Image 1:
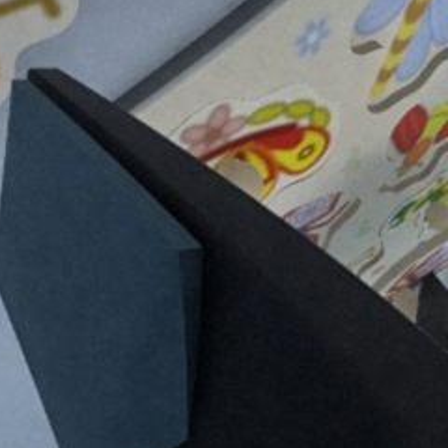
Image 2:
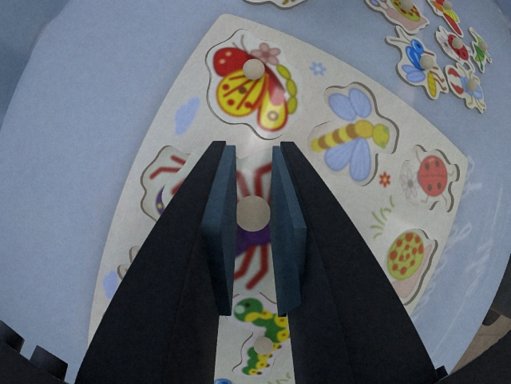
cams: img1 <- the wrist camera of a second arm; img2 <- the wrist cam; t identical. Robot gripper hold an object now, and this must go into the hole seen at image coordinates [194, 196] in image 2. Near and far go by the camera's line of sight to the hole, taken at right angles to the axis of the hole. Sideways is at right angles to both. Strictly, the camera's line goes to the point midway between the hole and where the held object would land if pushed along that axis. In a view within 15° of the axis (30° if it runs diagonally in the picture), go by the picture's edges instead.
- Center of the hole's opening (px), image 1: x=283, y=252
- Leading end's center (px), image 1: x=394, y=286
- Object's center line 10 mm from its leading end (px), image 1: x=407, y=313
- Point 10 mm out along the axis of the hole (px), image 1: x=294, y=275
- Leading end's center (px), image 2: x=246, y=220
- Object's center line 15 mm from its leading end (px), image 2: x=245, y=228
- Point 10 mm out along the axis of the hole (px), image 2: x=189, y=196
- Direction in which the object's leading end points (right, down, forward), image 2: [-0.02, -0.03, 1.00]
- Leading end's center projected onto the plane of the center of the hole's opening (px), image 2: x=247, y=211
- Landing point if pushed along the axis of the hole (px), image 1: x=348, y=202

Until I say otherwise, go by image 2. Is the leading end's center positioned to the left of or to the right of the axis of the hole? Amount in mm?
Right, 29.0 mm

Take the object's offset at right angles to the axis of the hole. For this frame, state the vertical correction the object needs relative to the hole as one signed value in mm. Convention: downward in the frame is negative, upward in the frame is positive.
+8.1 mm

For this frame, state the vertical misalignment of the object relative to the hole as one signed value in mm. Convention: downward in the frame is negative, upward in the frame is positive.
-8.1 mm
